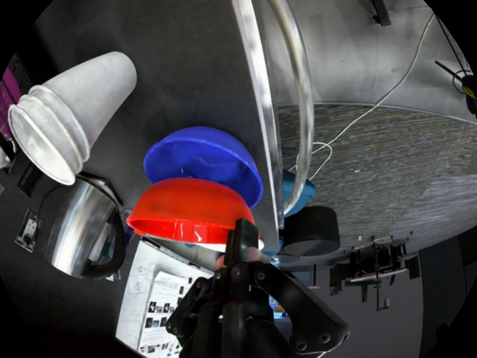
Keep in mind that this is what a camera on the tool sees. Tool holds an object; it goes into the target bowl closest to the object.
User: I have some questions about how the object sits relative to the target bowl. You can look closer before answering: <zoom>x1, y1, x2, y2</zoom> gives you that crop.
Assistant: <zoom>120, 50, 340, 270</zoom>
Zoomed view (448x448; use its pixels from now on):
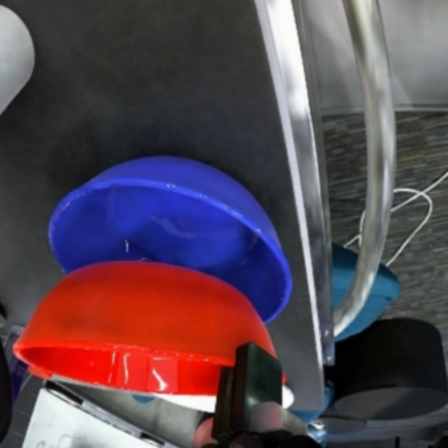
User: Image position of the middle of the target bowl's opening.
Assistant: [163, 279]
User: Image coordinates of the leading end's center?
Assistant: [155, 300]
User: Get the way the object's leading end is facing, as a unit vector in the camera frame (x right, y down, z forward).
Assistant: [0.02, -0.89, 0.45]
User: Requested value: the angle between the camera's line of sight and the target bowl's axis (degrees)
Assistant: 59°
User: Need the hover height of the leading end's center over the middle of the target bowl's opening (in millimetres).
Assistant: 11 mm
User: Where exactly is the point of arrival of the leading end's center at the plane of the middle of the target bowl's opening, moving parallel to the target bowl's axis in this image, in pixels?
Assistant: [160, 284]
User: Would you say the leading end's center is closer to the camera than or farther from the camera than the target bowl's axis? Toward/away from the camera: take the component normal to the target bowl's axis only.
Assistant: Farther
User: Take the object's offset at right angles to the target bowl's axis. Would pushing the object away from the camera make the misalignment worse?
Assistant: Yes
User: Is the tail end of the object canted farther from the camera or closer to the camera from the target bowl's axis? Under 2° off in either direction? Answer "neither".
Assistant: Farther
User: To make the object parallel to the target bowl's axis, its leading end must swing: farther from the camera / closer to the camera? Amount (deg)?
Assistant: Farther, 7°
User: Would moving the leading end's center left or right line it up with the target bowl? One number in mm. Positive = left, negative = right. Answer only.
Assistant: -1
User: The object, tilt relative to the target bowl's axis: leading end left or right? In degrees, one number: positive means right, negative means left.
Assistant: -10
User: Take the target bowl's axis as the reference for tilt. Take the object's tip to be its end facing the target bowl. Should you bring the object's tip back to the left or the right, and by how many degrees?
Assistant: The right, 10°
